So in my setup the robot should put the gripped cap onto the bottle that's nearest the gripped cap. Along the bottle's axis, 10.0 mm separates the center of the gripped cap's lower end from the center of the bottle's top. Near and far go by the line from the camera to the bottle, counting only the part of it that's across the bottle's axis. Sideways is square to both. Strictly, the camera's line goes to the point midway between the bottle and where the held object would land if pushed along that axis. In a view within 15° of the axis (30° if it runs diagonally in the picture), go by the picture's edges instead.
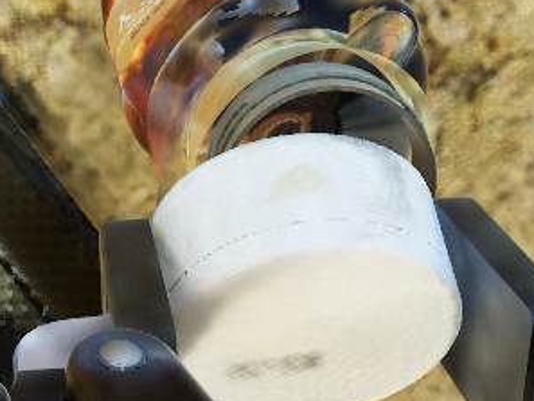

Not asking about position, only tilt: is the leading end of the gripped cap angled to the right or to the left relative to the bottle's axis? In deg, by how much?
right, 11°
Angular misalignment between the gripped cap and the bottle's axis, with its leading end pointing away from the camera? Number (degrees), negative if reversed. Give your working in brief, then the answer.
Leading end at [287, 232]
10 mm back along its center line: [300, 287]
If it were straight, that would be at [301, 262]
The difference has a component of 25.6 px further from the camera
At about 6.52 px/mm, that's 25.6 / 6.52 = 3.9 mm
Its tail end leans asin(3.9 / 10) = 23° that way, so its leading end points nearer to the camera
Final answer: -23
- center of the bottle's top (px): [327, 189]
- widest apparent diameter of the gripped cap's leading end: 287 px
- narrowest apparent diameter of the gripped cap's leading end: 180 px
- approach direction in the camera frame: [0.00, -0.34, 0.94]
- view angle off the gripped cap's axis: 51°
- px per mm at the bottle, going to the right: 6.7
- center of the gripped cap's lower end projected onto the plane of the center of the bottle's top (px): [275, 206]
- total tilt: 26°
